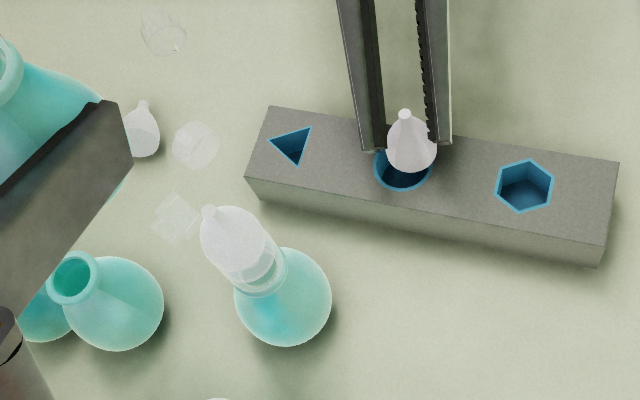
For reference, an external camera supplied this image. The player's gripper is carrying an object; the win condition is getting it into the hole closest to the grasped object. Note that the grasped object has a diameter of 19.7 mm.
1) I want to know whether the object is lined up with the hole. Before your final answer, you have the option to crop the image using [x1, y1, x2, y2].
[350, 110, 460, 220]
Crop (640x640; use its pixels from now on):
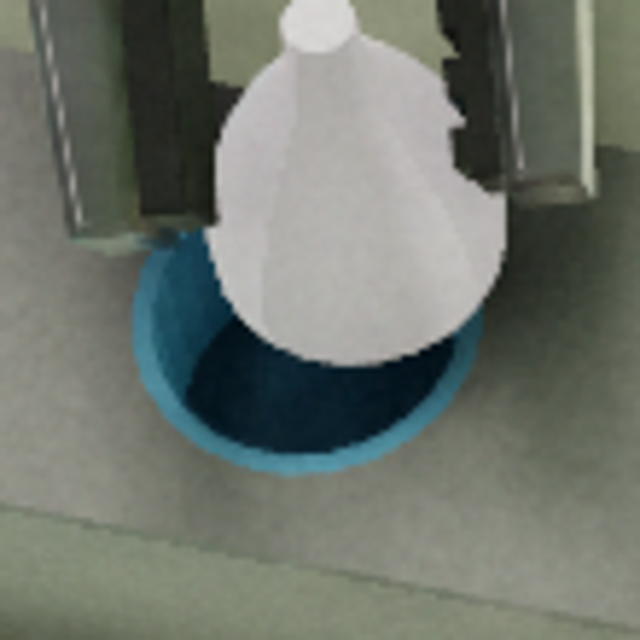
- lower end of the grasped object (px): [359, 240]
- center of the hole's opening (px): [305, 314]
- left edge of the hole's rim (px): [153, 348]
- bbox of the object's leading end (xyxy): [215, 116, 507, 367]
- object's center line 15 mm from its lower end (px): [336, 119]
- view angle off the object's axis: 32°
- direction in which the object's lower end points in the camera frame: [0.21, 0.46, 0.86]
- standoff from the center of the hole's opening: 3 mm
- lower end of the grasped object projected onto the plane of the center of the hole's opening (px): [363, 259]
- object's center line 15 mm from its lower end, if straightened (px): [337, 132]
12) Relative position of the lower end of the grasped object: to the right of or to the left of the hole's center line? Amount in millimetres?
5 mm right
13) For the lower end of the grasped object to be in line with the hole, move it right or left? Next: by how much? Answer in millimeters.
5 mm left
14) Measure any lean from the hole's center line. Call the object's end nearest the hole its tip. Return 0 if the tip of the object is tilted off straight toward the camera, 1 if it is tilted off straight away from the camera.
0
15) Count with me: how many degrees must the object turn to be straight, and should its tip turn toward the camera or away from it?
4 degrees, away from the camera.
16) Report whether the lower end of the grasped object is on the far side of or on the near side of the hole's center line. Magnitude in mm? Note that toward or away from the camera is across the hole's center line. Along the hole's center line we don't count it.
3 mm to the far side
